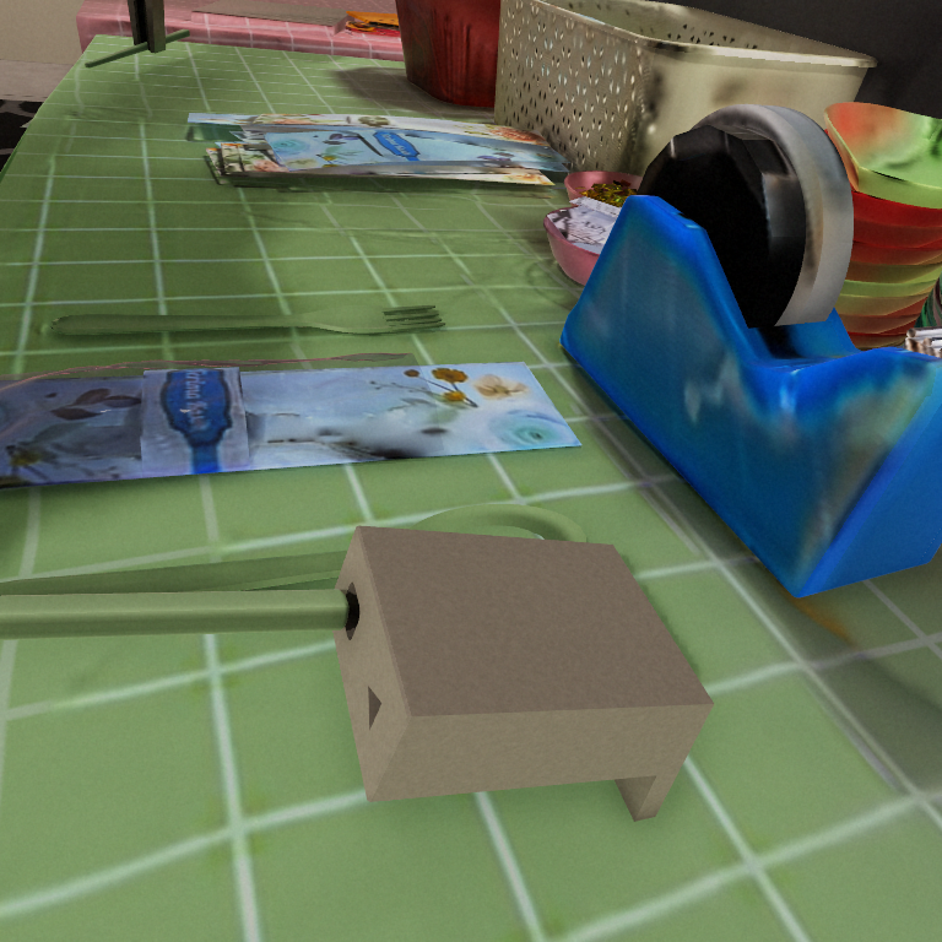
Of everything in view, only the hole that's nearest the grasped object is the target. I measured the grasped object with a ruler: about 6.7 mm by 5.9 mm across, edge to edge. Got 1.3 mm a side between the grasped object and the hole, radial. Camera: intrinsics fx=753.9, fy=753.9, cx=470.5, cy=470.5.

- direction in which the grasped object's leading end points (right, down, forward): [0.91, 0.05, 0.41]
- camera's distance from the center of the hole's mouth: 14.6 cm
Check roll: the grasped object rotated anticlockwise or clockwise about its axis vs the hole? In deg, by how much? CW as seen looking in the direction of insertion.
13° anticlockwise
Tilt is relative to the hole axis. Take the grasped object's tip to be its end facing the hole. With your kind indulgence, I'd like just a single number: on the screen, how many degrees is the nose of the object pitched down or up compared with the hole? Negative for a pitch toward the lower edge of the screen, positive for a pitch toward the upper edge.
+3°
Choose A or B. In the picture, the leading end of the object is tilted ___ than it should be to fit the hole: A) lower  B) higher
B
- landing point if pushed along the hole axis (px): (351, 609)
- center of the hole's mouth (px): (350, 611)
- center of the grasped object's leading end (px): (344, 609)
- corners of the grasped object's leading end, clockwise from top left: (343, 586), (351, 606), (346, 633), (338, 612)
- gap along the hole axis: 1.2 mm
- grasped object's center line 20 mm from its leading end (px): (233, 612)
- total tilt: 4°
